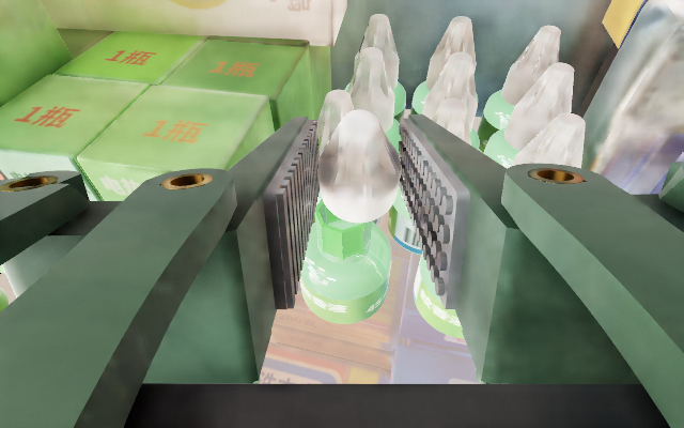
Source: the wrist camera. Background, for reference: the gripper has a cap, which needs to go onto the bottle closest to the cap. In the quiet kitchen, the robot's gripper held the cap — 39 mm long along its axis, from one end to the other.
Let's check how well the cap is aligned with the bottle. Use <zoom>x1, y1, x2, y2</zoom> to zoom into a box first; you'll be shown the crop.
<zoom>210, 0, 490, 280</zoom>
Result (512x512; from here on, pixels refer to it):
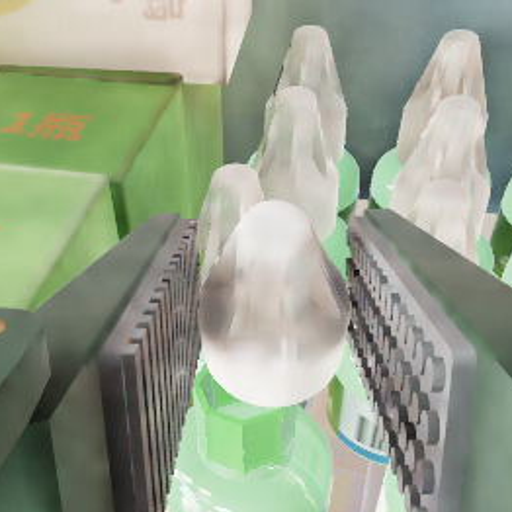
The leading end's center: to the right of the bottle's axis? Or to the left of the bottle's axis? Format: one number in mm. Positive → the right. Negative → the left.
5.4
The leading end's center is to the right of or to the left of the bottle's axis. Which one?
right
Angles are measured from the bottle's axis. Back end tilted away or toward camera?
toward
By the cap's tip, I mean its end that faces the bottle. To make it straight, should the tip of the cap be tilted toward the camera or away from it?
The tip should be tilted 23° toward the camera.
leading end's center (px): (273, 340)
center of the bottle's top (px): (245, 384)
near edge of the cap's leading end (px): (273, 407)
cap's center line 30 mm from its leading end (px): (274, 261)
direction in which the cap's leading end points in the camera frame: [0.04, 0.33, 0.94]
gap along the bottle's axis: 11.9 mm
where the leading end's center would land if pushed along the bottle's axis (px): (271, 382)
